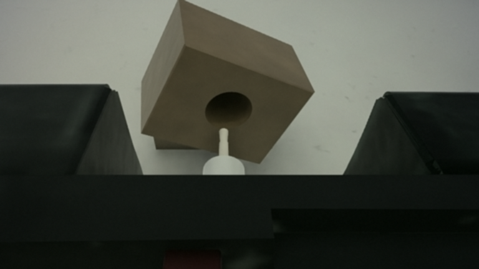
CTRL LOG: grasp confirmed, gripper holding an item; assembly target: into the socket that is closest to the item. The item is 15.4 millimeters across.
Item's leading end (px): (223,130)
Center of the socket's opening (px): (228,111)
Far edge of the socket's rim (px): (232,128)
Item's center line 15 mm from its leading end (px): (223,153)
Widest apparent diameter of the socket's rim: 48 px
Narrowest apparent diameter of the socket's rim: 36 px
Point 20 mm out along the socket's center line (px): (236,144)
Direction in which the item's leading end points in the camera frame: [-0.03, -0.62, 0.78]
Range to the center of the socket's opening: 16.9 cm
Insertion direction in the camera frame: [-0.17, -0.67, 0.72]
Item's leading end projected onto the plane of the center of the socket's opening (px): (222,126)
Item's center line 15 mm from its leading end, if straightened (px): (228,155)
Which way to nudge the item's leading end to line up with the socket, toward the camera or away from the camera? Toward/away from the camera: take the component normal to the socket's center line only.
Toward
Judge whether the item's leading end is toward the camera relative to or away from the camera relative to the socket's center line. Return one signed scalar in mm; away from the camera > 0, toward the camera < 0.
8
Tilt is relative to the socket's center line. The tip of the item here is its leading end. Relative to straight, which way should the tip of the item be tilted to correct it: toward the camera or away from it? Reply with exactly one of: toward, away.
toward
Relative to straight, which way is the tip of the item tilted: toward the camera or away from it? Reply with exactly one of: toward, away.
away
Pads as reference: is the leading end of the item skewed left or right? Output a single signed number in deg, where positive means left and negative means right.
0
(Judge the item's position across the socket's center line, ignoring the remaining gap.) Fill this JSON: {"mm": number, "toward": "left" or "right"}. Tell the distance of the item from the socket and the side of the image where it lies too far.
{"mm": 4, "toward": "left"}
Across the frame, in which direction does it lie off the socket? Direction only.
left
